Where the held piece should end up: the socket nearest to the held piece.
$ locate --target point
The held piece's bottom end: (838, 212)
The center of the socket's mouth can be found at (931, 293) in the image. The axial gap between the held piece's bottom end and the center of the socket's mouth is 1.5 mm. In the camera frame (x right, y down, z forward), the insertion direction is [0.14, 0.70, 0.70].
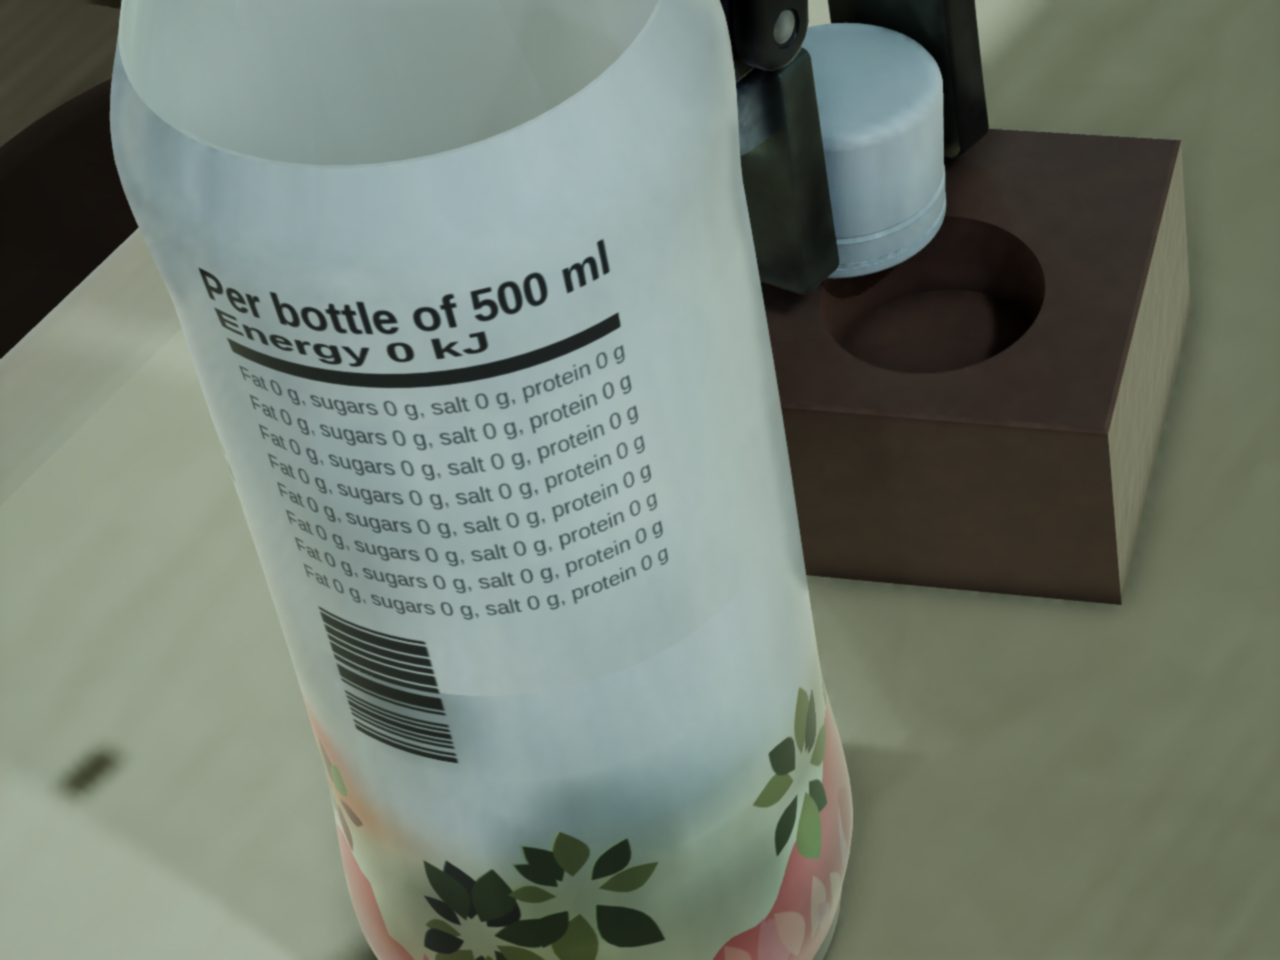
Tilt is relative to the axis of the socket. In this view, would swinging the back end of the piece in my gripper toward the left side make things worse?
No

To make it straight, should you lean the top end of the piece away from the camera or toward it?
toward

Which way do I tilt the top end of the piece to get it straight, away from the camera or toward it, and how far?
Toward the camera, 3 degrees

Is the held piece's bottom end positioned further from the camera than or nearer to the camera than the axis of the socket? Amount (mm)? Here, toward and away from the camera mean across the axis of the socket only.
18.2 mm further

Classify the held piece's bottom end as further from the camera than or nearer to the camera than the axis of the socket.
further
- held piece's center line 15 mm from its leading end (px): (833, 128)
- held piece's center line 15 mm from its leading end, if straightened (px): (827, 132)
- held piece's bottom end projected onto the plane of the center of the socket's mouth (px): (839, 220)
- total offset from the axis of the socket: 21.6 mm
